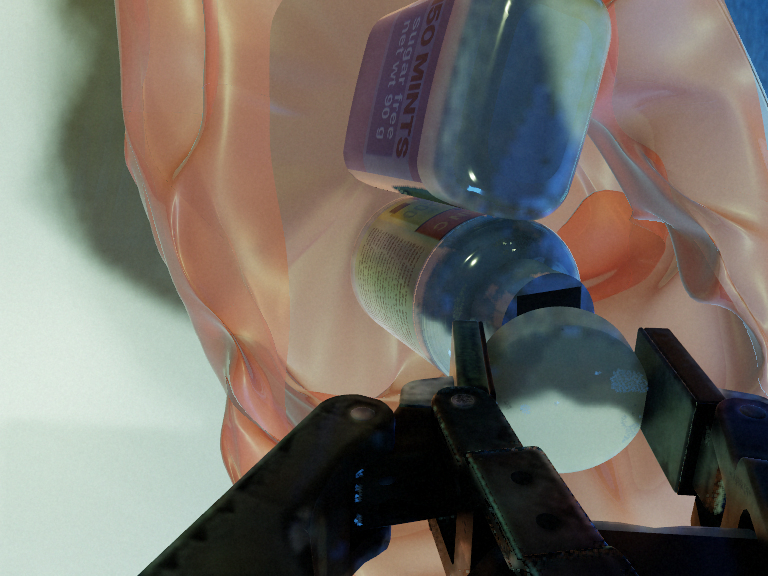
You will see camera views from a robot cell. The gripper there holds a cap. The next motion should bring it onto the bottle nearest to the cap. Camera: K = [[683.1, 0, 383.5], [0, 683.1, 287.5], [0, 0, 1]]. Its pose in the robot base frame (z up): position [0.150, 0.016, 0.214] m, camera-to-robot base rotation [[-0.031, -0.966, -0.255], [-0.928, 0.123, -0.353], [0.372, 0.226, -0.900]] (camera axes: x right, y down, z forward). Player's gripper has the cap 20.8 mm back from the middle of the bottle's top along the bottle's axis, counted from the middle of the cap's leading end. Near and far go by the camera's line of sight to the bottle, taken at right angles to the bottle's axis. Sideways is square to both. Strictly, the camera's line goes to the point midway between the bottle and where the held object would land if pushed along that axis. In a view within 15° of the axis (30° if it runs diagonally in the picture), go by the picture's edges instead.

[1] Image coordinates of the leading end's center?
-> (554, 380)
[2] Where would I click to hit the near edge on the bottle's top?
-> (508, 305)
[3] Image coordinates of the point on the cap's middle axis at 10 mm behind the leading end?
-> (561, 401)
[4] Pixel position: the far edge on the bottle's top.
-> (587, 348)
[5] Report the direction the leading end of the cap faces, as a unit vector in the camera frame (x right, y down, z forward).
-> [0.06, -0.36, 0.93]
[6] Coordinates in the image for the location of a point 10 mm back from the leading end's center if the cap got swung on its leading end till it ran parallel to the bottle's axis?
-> (579, 395)
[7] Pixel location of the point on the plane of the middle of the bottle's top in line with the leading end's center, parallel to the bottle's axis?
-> (508, 353)
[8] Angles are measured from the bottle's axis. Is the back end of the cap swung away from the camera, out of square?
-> No
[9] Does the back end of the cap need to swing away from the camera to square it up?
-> Yes
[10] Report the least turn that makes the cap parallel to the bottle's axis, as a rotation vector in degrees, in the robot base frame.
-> [25, 7, 0]
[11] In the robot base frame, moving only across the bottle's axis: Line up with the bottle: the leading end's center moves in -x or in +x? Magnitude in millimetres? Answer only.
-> 6 mm +x
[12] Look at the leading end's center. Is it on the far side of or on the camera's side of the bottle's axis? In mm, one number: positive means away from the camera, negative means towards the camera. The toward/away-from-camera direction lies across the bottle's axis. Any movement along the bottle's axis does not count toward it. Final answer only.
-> -8
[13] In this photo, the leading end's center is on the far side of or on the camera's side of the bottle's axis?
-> camera's side
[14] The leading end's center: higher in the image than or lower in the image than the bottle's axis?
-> lower
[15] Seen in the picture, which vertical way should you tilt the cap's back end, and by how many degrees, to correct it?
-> Up, 19°
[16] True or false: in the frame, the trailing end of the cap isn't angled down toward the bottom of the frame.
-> False
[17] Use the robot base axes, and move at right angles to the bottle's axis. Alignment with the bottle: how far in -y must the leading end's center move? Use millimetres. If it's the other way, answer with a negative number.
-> 13
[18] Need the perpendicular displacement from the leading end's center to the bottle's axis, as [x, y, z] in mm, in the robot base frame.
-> [5.7, -12.9, 0.0]
